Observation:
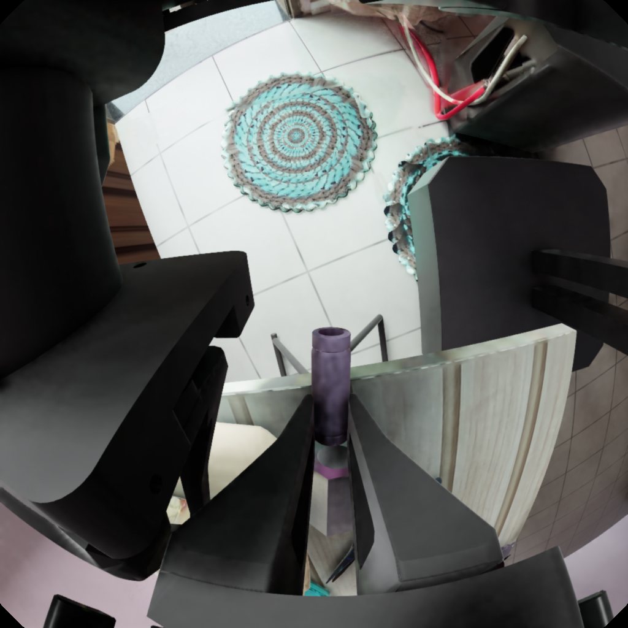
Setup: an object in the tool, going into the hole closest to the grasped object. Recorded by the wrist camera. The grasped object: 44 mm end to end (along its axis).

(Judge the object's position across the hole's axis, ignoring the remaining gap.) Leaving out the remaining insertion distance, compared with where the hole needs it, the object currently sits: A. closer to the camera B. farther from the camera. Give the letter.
B
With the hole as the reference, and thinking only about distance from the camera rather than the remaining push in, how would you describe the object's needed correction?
Closer to the camera
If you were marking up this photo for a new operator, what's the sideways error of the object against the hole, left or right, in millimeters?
Left, 2.3 mm
